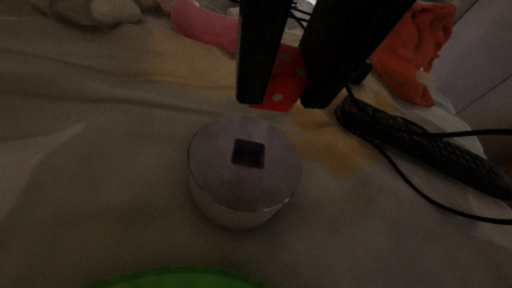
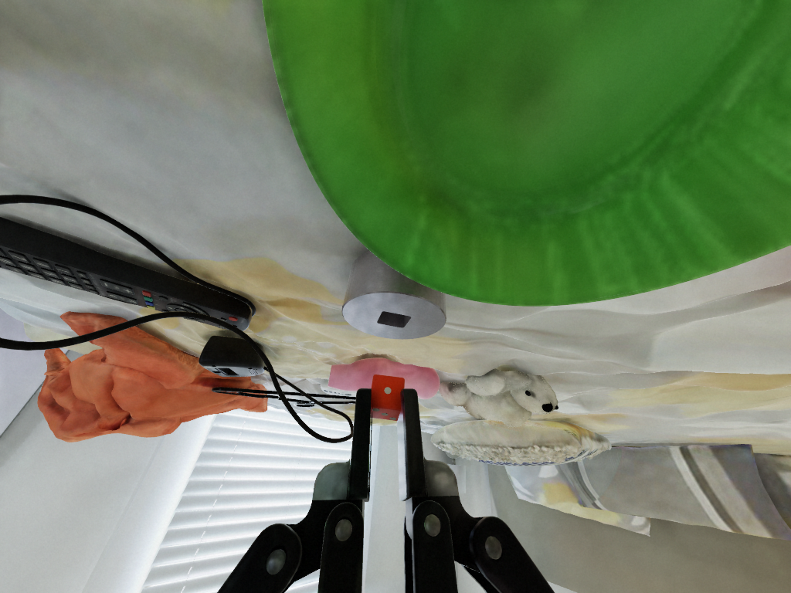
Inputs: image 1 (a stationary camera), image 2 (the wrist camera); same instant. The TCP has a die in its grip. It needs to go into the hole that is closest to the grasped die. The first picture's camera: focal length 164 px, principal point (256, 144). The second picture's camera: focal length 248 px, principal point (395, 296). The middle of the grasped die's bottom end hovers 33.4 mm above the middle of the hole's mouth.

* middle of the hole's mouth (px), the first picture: (249, 152)
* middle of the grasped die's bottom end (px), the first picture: (266, 94)
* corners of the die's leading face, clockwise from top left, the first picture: (245, 75), (283, 82), (288, 114), (246, 109)
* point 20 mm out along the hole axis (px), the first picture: (259, 125)
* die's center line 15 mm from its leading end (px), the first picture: (284, 59)
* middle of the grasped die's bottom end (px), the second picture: (388, 382)
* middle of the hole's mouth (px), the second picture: (393, 320)
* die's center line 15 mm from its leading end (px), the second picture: (384, 413)
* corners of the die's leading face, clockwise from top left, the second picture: (373, 372), (405, 376), (401, 390), (372, 387)
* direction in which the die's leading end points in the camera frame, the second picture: [0.08, -0.70, 0.71]
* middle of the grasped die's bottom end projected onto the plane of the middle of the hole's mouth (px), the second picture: (393, 321)
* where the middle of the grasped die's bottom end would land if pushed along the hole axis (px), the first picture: (248, 149)

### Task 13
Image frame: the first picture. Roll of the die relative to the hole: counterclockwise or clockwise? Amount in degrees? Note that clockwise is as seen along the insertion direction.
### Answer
counterclockwise, 10°

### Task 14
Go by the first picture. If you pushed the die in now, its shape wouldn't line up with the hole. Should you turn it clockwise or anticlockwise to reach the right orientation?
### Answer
Turn it clockwise.

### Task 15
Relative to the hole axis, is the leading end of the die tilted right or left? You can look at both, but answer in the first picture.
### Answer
left

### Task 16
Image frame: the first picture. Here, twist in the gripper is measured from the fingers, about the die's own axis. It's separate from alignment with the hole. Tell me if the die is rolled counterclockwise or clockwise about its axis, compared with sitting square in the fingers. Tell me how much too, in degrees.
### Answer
0°

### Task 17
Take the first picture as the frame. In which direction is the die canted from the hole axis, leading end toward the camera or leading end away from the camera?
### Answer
away

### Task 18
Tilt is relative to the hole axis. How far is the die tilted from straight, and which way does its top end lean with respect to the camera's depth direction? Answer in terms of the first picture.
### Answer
13 degrees, top end toward the camera

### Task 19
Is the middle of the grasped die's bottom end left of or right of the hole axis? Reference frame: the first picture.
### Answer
left

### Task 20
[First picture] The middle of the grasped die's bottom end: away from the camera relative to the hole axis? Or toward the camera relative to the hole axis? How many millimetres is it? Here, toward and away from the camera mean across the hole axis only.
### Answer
away, 2 mm
